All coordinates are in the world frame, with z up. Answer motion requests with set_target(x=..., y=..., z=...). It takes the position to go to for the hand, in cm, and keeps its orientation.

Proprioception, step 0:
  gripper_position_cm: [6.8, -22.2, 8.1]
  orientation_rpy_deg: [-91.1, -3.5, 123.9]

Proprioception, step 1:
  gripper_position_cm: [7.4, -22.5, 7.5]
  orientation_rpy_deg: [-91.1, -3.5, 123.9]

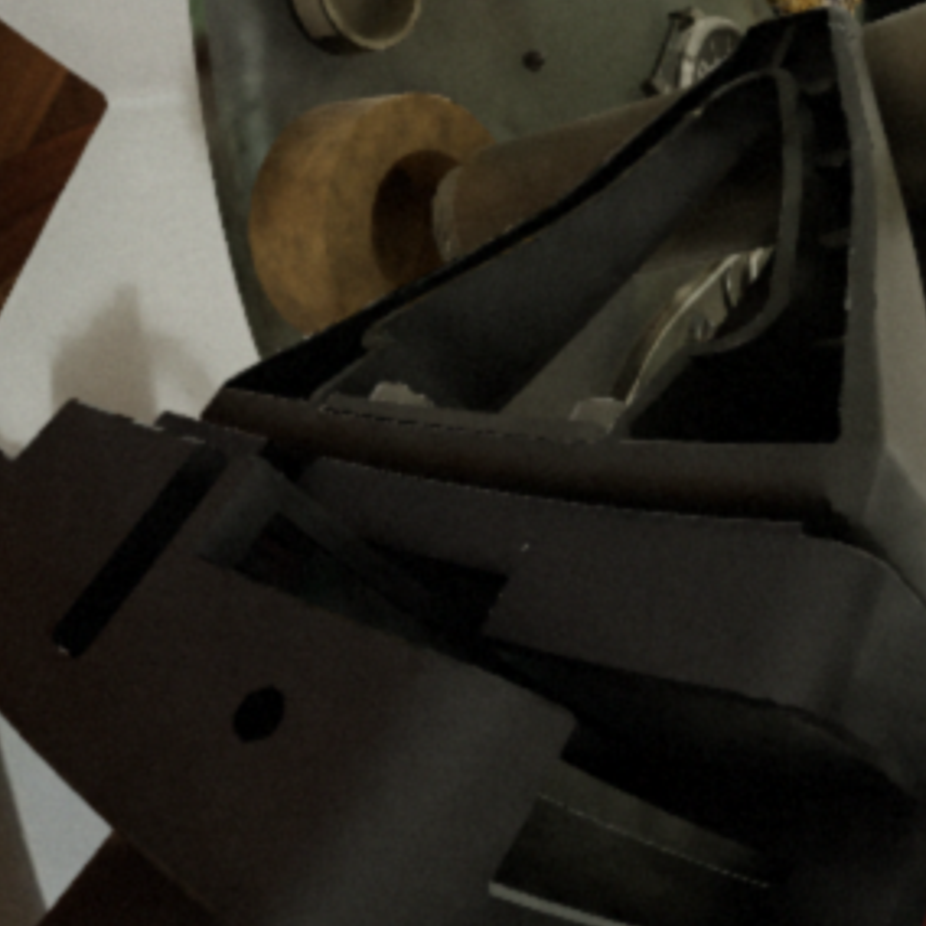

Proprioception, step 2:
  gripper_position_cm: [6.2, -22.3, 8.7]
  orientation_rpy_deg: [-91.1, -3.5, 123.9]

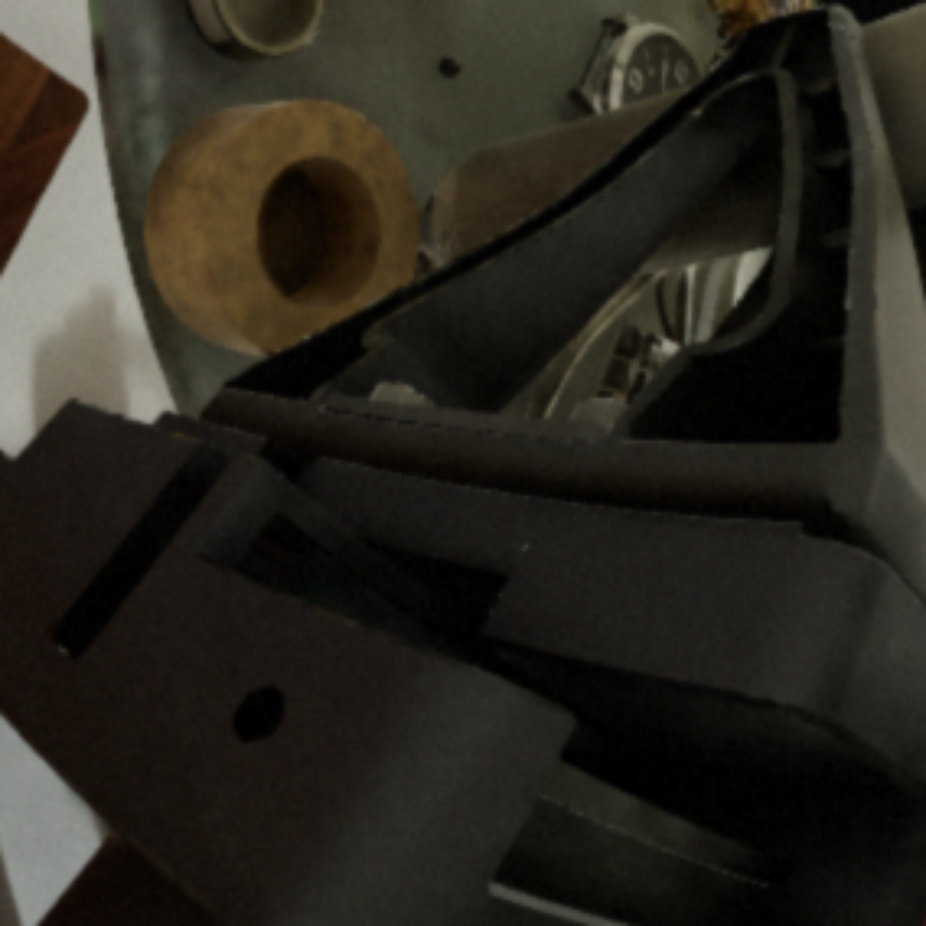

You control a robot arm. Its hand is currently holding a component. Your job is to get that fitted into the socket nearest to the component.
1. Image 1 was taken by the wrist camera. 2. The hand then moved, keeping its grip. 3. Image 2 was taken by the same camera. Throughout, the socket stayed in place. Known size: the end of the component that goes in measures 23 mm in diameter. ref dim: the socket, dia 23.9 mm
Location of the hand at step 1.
[7.4, -22.5, 7.5]
